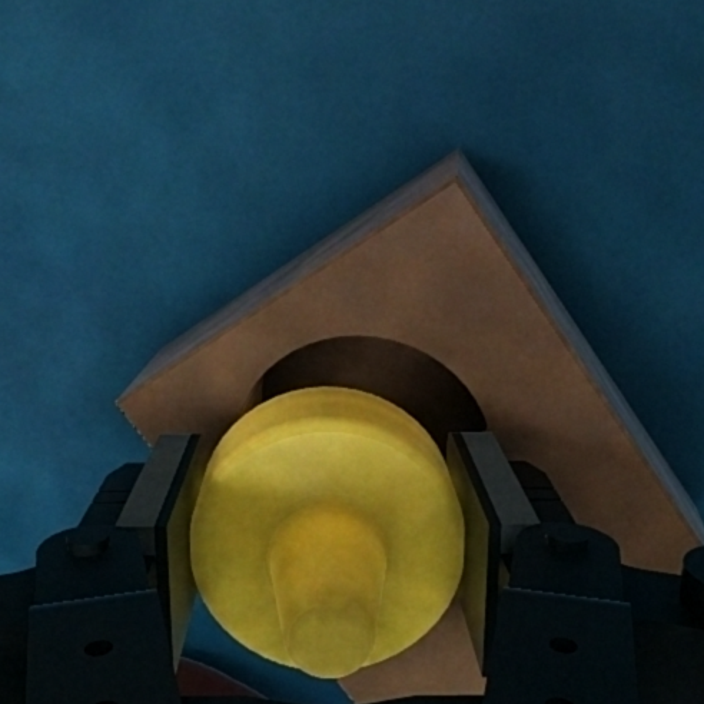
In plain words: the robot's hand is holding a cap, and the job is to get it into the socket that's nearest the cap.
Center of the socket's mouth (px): x=361, y=457
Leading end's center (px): x=326, y=506
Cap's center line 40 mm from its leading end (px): x=329, y=643
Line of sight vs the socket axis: 28°
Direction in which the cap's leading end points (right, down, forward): [0.00, -0.25, 0.97]
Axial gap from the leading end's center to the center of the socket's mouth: 12 mm
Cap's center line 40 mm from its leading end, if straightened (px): x=282, y=668
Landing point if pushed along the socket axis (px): x=336, y=471
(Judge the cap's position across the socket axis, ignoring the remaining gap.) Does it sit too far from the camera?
Yes.
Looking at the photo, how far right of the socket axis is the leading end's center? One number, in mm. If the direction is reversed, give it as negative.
-4
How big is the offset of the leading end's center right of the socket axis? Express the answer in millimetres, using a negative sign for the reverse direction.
-4
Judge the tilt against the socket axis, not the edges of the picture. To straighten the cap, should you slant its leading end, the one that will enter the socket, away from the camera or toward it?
toward
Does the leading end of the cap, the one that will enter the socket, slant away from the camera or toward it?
away
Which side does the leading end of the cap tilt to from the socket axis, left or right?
Left
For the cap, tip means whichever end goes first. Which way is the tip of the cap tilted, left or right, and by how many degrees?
Left, 7 degrees
